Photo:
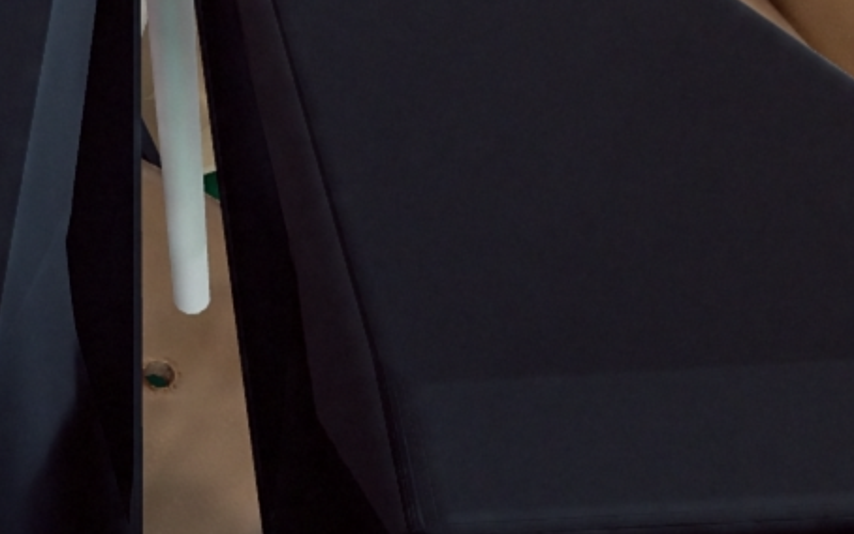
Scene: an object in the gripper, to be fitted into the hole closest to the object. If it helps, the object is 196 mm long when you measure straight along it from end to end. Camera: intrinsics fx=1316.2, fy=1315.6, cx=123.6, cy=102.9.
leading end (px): x=191, y=300
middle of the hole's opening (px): x=159, y=374
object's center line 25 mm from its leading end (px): x=184, y=195
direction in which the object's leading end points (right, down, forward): [0.08, 0.61, 0.79]
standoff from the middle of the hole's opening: 23 mm
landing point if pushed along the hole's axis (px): x=157, y=388
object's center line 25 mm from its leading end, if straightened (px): x=238, y=182
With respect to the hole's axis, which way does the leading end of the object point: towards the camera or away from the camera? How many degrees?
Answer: 10° away
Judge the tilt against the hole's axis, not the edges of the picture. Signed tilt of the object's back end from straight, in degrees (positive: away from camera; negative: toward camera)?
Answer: -10°
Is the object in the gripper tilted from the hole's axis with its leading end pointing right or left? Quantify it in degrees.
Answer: 12° right
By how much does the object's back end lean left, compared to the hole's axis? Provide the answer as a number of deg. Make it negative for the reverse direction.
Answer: 12
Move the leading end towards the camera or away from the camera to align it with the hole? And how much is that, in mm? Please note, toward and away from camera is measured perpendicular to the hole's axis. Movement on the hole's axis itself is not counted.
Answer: 2 mm away
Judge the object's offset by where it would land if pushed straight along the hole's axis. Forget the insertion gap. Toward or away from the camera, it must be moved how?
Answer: Away from the camera
